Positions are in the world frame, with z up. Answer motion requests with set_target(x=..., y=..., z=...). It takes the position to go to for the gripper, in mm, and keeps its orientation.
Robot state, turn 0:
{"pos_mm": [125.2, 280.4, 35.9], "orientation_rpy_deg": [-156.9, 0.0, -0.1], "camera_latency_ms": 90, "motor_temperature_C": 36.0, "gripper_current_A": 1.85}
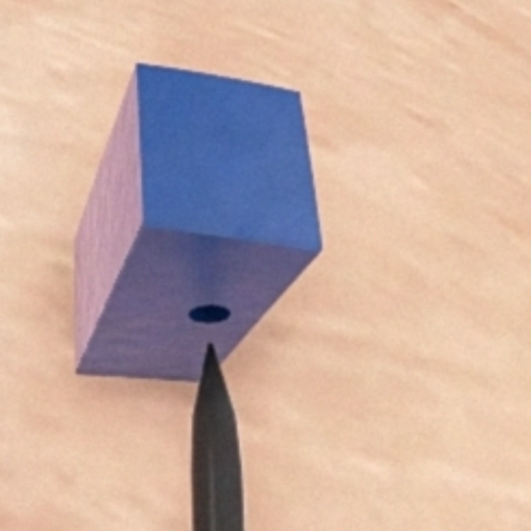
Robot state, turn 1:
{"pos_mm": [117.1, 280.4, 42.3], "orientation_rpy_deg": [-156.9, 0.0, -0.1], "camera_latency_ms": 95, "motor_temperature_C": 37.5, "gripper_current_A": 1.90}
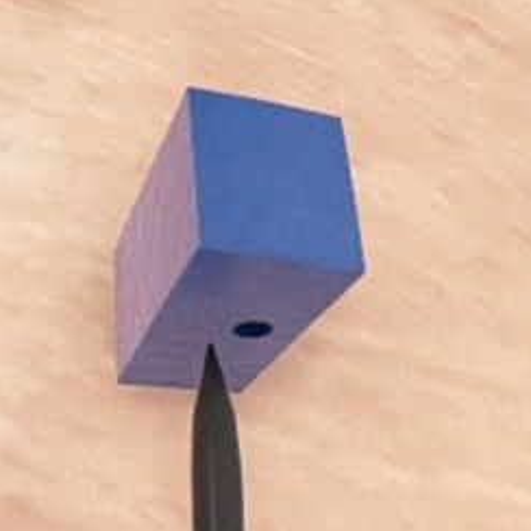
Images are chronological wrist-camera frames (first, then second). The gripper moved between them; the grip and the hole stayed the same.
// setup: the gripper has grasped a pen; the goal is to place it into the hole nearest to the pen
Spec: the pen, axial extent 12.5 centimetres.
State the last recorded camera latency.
95 ms
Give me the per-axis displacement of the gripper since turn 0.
[-8.1, 0.0, 6.4]
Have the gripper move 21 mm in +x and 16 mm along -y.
set_target(x=138.1, y=264.4, z=42.3)
